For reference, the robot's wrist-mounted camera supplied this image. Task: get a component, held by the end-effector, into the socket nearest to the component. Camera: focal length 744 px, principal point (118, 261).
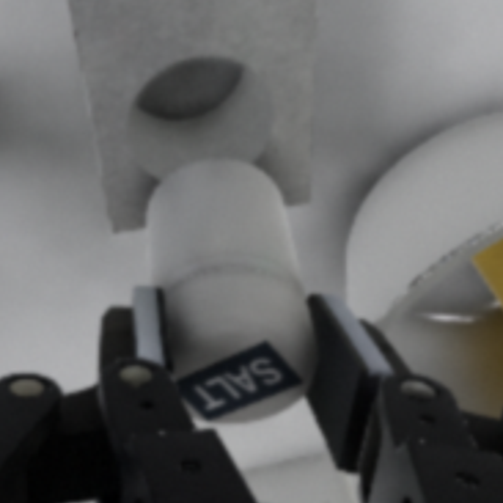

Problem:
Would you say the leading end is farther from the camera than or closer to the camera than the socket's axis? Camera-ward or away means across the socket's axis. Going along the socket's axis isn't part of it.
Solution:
farther

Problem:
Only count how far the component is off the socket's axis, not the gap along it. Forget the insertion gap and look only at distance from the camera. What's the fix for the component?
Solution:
Move it toward the camera.

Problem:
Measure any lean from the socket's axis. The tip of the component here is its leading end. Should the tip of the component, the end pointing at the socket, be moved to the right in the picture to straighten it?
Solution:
No

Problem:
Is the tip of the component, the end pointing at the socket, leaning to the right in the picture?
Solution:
Yes
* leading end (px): (213, 210)
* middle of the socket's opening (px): (200, 125)
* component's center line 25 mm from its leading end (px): (221, 271)
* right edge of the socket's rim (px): (273, 102)
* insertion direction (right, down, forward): [-0.07, -0.65, 0.76]
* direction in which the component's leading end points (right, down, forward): [0.02, -0.67, 0.74]
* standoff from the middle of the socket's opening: 6.2 mm
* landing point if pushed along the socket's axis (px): (210, 197)
